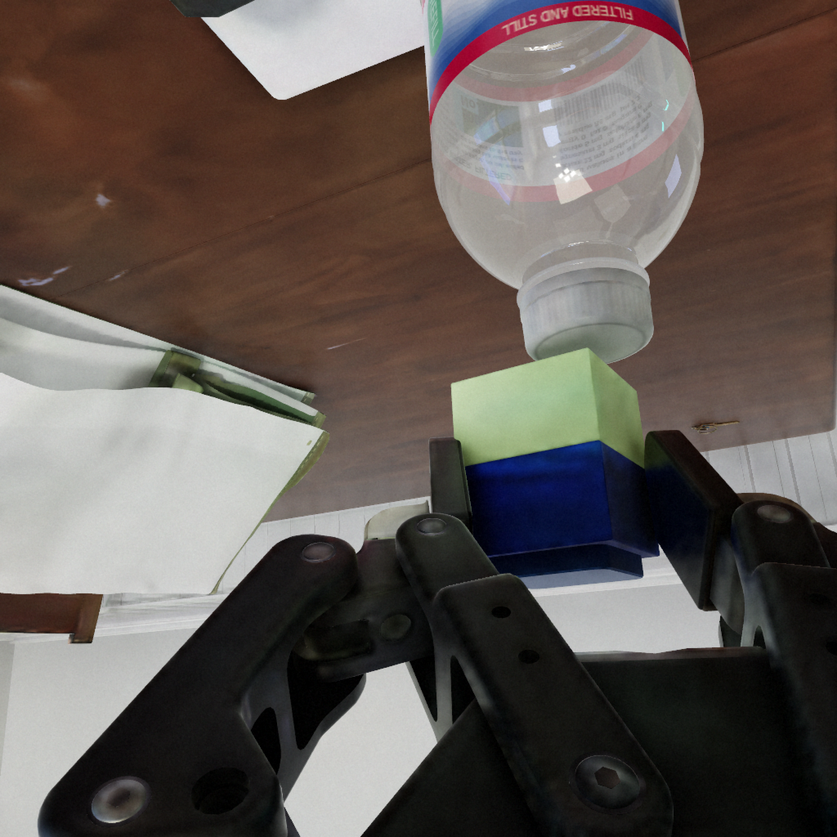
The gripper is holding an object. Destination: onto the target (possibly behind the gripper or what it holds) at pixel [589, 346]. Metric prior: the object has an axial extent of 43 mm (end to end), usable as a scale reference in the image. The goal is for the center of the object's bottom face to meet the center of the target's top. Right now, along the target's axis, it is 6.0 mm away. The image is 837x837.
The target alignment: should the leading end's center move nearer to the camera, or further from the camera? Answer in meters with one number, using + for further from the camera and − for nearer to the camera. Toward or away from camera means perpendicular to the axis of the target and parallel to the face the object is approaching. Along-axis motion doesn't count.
-0.0052
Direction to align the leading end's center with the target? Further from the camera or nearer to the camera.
Nearer
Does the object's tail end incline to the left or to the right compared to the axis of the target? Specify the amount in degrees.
0.5° left
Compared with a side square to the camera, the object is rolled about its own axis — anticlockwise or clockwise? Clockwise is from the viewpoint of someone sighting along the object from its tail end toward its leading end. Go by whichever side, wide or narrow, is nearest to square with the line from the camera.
Anticlockwise
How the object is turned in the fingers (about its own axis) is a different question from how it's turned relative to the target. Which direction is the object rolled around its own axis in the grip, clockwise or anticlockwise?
Anticlockwise
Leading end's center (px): [546, 386]
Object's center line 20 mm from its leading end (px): [555, 472]
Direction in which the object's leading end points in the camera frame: [-0.04, -0.95, 0.32]
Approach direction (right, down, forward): [-0.05, -0.95, 0.31]
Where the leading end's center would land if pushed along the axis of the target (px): [543, 362]
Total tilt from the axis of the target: 0.5°
